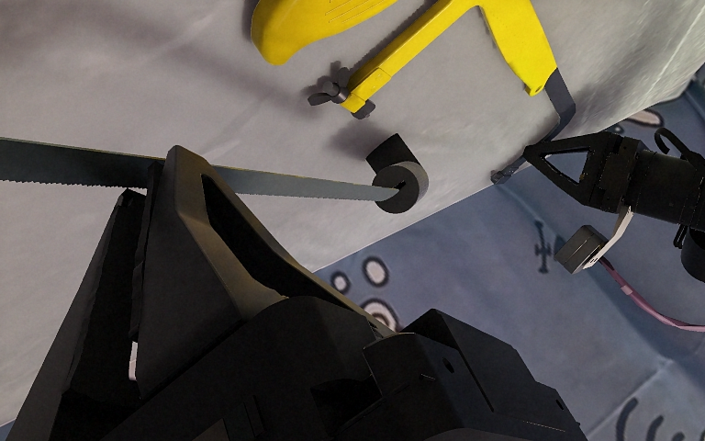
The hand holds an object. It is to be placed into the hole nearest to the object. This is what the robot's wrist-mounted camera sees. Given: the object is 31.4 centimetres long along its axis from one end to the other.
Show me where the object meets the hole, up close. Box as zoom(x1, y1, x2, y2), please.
zoom(330, 150, 430, 250)
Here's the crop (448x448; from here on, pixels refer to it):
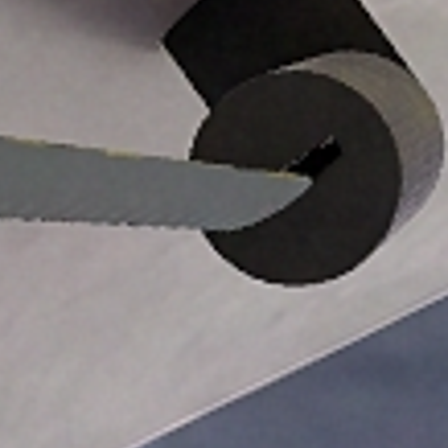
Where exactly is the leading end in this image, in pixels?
[281, 205]
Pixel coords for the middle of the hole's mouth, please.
[293, 179]
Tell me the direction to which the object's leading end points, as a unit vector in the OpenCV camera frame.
[0.35, -0.01, 0.94]
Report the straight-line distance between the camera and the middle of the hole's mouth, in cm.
38.6 cm
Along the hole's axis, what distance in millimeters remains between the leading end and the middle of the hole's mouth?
Can't tell exactly from nearly end-on: probably 15 to 55 mm. A look from the side would help.
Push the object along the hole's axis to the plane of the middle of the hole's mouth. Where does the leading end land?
[315, 184]
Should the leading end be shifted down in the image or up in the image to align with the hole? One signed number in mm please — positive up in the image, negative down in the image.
0.6
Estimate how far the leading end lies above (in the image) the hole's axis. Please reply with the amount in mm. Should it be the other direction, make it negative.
-0.6
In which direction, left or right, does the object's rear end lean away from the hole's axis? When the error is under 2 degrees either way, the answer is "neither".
left
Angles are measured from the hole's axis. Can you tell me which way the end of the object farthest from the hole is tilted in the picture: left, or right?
Left
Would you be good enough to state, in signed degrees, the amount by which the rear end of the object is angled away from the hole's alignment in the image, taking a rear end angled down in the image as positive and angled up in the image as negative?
-7°
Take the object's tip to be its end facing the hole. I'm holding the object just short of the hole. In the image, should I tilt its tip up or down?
Up
